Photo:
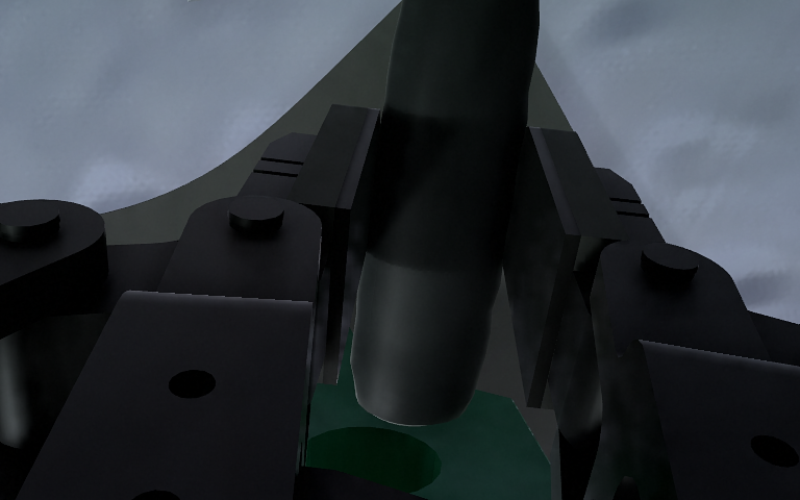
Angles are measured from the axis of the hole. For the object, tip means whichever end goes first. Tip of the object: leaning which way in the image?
Left
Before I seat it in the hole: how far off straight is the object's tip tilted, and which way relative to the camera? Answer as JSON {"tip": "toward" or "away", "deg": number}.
{"tip": "away", "deg": 5}
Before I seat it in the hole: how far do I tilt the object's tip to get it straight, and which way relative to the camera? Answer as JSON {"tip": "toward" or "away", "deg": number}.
{"tip": "toward", "deg": 5}
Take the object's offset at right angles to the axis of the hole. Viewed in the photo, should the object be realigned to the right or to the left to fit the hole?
Left
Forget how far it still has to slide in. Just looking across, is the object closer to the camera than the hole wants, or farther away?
closer
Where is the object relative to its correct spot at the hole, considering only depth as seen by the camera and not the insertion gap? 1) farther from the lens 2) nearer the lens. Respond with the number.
2
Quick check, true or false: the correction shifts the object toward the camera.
False
